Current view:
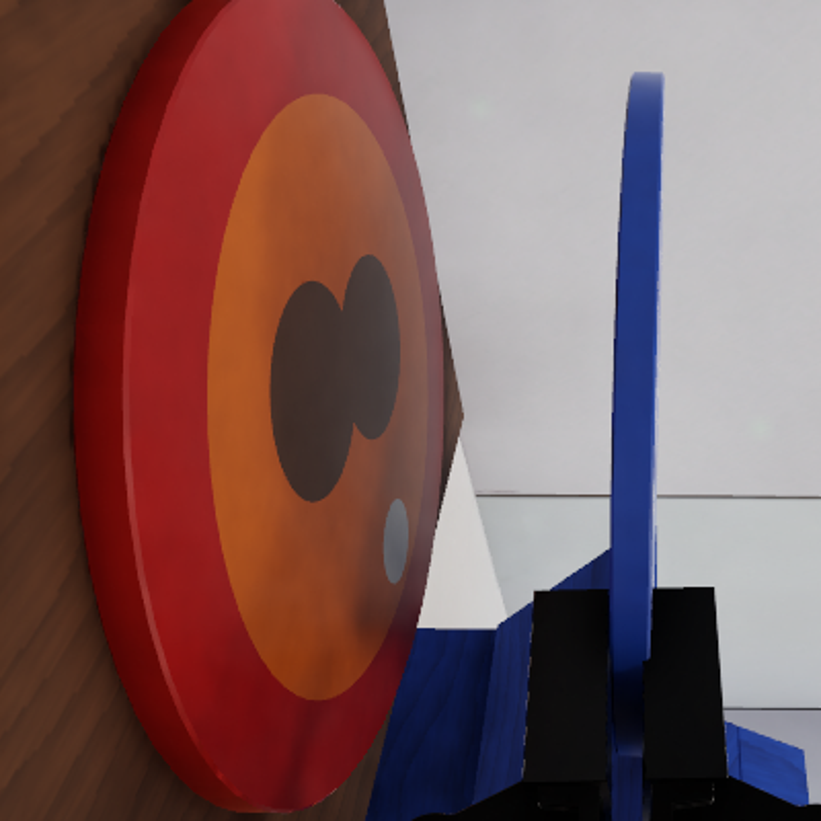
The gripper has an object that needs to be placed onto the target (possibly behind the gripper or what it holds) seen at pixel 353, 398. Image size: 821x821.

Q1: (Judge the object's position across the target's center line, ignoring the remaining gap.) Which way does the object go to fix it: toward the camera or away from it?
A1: Toward the camera, 19.8 mm.
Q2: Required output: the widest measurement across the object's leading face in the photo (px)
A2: 679
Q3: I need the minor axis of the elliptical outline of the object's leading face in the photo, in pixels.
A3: 28
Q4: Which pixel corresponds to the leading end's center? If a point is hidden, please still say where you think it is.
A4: (629, 413)
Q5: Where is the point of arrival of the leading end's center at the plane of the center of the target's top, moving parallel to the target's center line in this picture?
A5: (400, 411)
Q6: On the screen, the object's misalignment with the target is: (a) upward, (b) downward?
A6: (b) downward
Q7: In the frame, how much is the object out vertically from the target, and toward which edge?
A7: 1.7 mm, toward the bottom edge
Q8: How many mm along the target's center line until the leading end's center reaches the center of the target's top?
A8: 33.1 mm
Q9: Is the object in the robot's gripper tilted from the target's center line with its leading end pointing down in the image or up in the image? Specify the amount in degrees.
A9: 1° up
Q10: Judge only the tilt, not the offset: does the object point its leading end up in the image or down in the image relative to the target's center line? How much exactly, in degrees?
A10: 1° up
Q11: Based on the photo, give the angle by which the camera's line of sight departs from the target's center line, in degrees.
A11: 71
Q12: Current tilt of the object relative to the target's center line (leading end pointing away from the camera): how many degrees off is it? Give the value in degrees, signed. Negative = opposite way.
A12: 0
